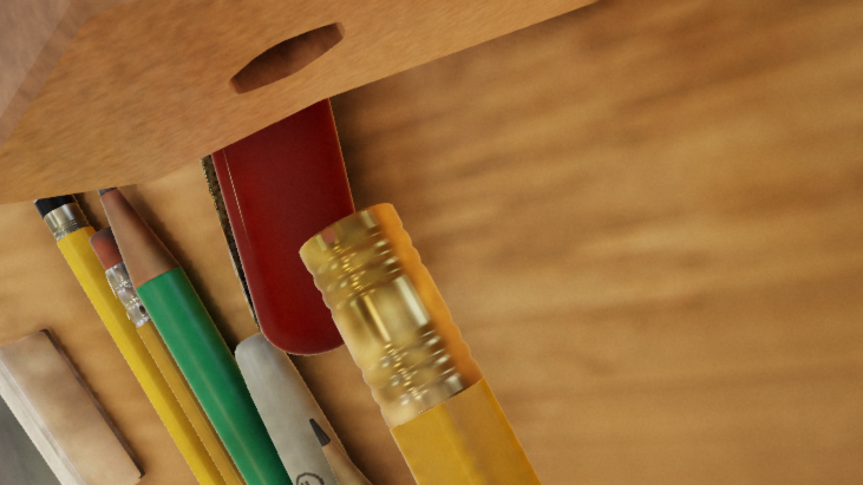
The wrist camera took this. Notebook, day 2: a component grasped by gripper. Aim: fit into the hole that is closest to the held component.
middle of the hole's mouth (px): (287, 59)
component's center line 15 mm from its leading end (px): (448, 423)
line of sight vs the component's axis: 78 deg
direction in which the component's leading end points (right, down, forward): [-0.47, -0.87, 0.12]
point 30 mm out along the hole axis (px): (514, 471)
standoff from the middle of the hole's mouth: 10.9 mm
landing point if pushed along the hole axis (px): (267, 88)
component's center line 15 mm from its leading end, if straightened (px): (448, 415)
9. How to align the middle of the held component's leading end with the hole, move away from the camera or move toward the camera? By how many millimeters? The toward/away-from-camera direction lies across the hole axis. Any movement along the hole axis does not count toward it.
toward, 4.7 mm
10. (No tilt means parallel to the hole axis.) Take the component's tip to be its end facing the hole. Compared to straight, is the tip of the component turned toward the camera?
No
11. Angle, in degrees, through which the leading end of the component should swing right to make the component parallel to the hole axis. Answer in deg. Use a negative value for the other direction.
-1
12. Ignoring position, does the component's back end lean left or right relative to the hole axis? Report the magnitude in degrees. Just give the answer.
left, 1 deg
